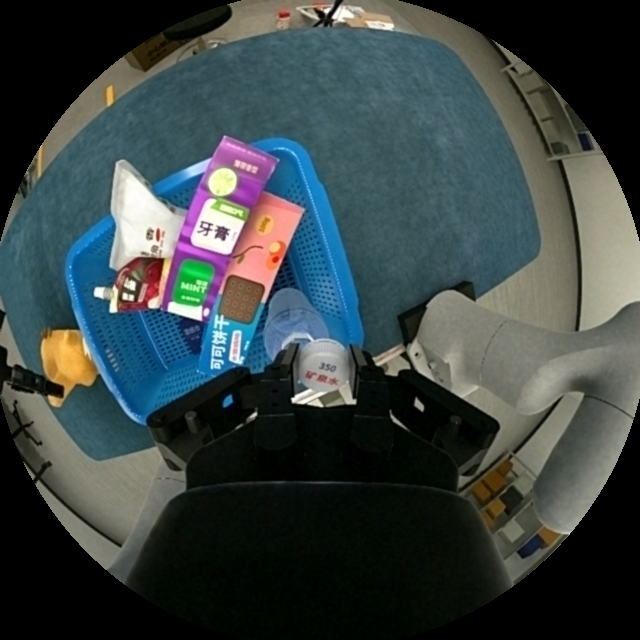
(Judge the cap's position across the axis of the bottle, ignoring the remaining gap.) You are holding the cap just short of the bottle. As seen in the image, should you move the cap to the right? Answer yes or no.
No
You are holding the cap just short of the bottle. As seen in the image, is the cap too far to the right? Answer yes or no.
Yes
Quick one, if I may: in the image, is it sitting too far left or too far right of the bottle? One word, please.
right
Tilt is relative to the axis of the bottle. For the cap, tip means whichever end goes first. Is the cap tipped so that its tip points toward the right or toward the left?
Its tip points toward the right.
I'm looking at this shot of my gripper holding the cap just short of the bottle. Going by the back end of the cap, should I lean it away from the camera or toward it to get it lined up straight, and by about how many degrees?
Toward the camera, 8°
